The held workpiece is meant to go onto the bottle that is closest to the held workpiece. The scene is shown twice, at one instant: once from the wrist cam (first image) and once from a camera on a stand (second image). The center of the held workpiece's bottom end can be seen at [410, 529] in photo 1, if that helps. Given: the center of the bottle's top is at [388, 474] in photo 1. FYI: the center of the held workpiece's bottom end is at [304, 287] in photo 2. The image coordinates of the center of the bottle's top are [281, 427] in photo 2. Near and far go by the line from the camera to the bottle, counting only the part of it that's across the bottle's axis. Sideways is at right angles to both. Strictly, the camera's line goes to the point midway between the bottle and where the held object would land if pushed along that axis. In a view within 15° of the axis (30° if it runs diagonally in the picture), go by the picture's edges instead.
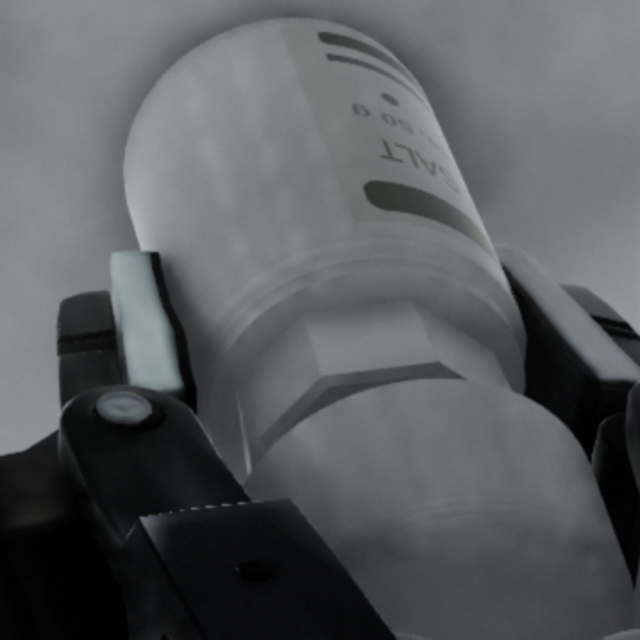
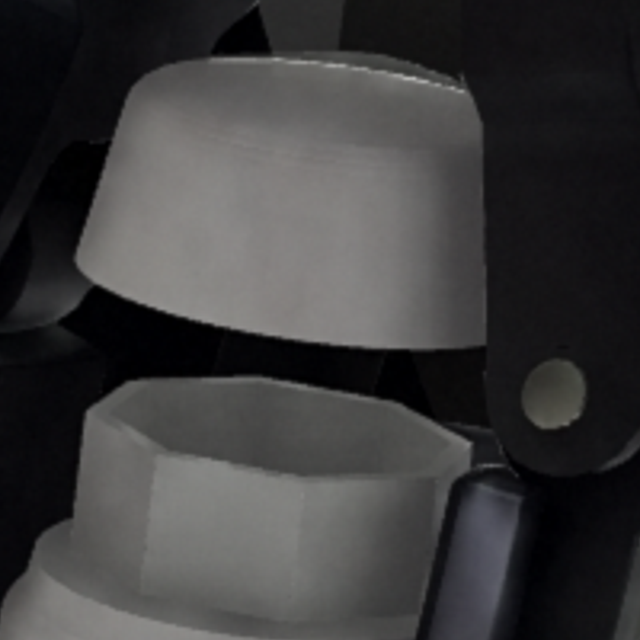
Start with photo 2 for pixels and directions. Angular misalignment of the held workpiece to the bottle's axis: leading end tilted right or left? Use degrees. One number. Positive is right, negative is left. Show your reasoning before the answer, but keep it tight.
Leading end at [304, 287]
10 mm back along its center line: [325, 153]
If it were straight, that would be at [321, 153]
The difference has a component of 3.8 px right
At about 13.92 px/mm, that's 3.8 / 13.92 = 0.3 mm
Its rear end leans asin(0.3 / 10) = 2° that way, so its leading end points left
Answer: -2
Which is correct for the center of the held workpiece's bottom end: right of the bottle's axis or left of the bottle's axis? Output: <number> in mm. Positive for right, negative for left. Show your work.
Leading end at [304, 287], bottle at [281, 427]
Gap along the axis ≈ 10.0 mm
Pushed straight on, it lands at [288, 420]
Its miss has a component of 5.4 px right
Scale that way ≈ 13.8 px/mm
Offset = 5.4 / 13.8 = 0.4 mm
Answer: 0.4
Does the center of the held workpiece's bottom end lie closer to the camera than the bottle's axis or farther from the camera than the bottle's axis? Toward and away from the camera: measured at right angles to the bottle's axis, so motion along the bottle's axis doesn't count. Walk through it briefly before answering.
Photo 2: leading end at [304, 287], bottle at [281, 427]
Photo 1: leading end at [410, 529], bottle at [388, 474]
Let g be the gap along the axis, d the offset away from photo 2's camera, and s the offset to the right in photo 2
s ≈ 0.4 mm
In photo 2 it looks 10.3 mm out along the axis: 0.97 g + 0.26 d = 10.3
In photo 1 it looks 5.1 mm out along the axis: 0.69 g - 0.73 d - 0.04 s = 5.1
Solving: g = 10.0 mm, d = 2.4 mm
Answer: Farther
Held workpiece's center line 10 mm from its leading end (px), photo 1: [442, 613]
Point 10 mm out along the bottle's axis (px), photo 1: [413, 549]
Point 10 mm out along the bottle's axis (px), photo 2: [298, 294]
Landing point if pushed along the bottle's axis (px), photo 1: [384, 455]
